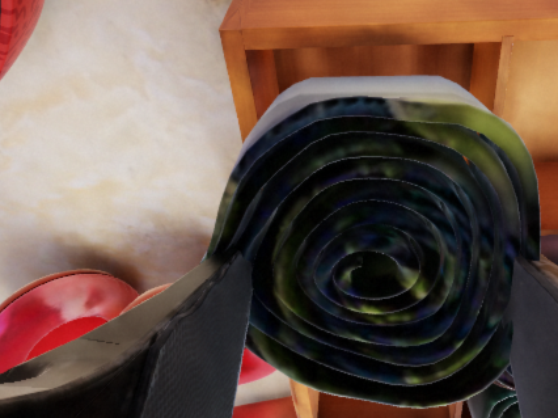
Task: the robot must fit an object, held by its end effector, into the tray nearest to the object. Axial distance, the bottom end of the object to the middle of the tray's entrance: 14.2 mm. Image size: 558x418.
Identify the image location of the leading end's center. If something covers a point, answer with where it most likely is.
(374, 189)
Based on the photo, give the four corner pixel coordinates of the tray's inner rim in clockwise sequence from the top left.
(243, 49), (502, 41), (477, 231), (278, 235)
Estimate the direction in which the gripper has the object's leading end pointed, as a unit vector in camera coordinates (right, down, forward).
[0.04, -0.34, 0.94]
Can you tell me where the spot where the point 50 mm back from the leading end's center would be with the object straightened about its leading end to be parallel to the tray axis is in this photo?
(375, 304)
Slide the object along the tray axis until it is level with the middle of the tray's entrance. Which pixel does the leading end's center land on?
(374, 164)
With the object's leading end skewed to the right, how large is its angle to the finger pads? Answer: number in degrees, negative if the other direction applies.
+1
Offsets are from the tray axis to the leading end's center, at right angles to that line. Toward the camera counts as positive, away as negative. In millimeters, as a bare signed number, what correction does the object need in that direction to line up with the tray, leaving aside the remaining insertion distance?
5.9
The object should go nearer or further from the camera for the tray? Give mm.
Nearer, 5.9 mm.
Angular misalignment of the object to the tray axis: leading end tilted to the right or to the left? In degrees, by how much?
Right, 1 degree
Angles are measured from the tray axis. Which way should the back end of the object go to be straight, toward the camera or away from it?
Away from the camera, by 20°.
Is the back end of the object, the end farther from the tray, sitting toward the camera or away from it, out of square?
Toward the camera
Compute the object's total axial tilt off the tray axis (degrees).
20 degrees
